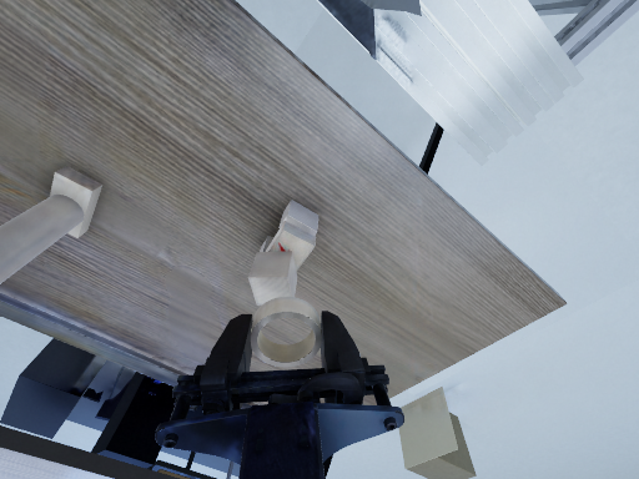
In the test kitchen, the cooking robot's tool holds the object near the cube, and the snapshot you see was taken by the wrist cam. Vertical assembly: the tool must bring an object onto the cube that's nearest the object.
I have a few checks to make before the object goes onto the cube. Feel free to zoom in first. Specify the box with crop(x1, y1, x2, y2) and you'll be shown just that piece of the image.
crop(240, 230, 410, 400)
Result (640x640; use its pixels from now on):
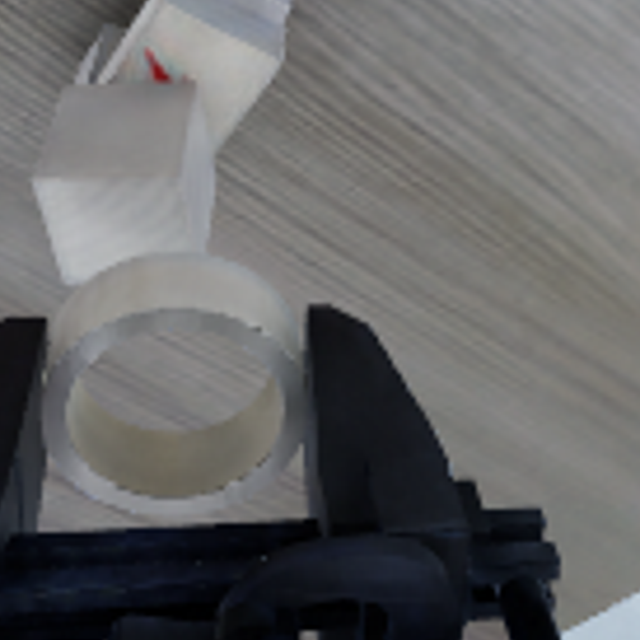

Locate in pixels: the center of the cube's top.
(118, 233)

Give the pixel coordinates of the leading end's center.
(175, 354)

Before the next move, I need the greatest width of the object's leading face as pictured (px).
252

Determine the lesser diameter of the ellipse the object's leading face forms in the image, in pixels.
199

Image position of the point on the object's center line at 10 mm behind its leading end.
(175, 395)

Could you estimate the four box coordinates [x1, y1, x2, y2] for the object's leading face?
[48, 250, 300, 450]

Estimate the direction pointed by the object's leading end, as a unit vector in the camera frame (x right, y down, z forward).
[-0.09, -0.39, 0.91]

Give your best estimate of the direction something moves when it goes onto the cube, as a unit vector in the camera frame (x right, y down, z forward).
[0.04, -0.56, 0.83]

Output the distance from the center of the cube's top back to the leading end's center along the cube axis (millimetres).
37.6

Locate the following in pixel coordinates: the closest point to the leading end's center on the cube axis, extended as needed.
(80, 386)

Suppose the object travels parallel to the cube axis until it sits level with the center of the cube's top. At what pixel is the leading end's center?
(201, 201)

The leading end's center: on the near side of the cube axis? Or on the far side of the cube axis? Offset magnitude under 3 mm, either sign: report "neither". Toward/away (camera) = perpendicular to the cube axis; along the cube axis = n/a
Near side

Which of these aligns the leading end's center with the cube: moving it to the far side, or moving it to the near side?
Far side

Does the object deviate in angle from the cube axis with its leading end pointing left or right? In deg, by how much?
5° left

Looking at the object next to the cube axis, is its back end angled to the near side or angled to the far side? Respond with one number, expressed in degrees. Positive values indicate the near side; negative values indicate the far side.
12

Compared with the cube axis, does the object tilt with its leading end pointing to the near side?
No
